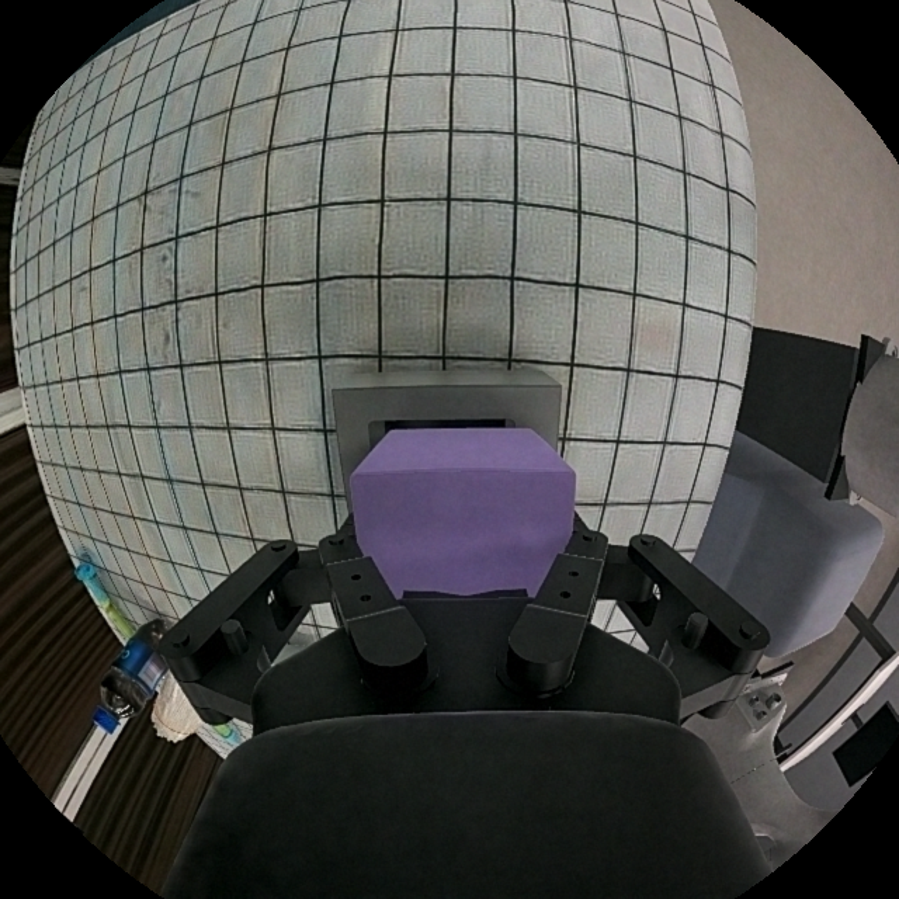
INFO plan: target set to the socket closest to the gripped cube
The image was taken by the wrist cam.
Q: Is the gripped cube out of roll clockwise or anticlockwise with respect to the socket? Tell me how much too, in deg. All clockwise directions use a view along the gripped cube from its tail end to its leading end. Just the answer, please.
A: 0 degrees

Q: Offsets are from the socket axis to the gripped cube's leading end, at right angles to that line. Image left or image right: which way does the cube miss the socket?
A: Image right

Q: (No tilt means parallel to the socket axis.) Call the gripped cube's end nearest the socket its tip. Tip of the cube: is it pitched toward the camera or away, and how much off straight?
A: Away, 7°

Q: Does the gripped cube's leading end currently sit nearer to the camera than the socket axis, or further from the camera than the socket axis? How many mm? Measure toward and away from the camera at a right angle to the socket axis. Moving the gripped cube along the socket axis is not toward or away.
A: Further, 2.6 mm

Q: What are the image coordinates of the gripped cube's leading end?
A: (462, 495)

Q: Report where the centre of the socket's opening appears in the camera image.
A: (443, 486)

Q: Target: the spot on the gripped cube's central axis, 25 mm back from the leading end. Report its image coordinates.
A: (463, 516)

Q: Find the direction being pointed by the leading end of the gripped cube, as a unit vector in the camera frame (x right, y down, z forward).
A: [0.02, -0.24, 0.97]

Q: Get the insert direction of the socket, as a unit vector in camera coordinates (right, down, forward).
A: [0.02, -0.36, 0.93]

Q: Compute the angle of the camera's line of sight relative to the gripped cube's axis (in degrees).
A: 21 degrees

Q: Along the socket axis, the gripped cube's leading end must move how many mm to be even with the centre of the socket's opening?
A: 4.9 mm

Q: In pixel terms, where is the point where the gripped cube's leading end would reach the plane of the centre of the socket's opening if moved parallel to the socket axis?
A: (462, 491)

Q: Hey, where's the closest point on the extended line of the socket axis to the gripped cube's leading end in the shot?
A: (442, 490)
